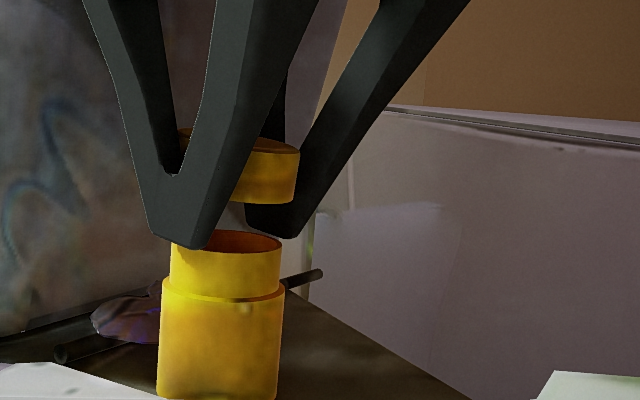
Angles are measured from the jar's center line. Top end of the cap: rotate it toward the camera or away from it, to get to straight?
Away
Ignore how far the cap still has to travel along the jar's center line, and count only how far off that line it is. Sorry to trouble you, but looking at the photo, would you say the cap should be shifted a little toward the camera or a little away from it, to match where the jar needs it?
toward
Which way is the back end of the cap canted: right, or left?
It's canted right.
